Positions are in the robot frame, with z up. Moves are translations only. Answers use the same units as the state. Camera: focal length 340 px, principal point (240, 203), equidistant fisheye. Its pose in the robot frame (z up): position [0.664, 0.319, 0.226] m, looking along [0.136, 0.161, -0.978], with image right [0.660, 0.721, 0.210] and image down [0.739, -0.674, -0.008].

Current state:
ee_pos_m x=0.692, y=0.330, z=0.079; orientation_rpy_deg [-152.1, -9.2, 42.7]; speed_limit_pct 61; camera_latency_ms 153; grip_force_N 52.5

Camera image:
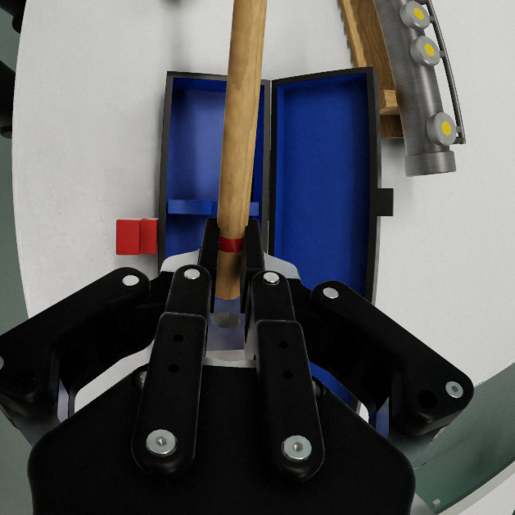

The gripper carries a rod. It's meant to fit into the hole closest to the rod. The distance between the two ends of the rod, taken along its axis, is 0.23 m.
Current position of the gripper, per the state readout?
x=0.692, y=0.330, z=0.079

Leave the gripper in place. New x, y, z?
x=0.692, y=0.330, z=0.079
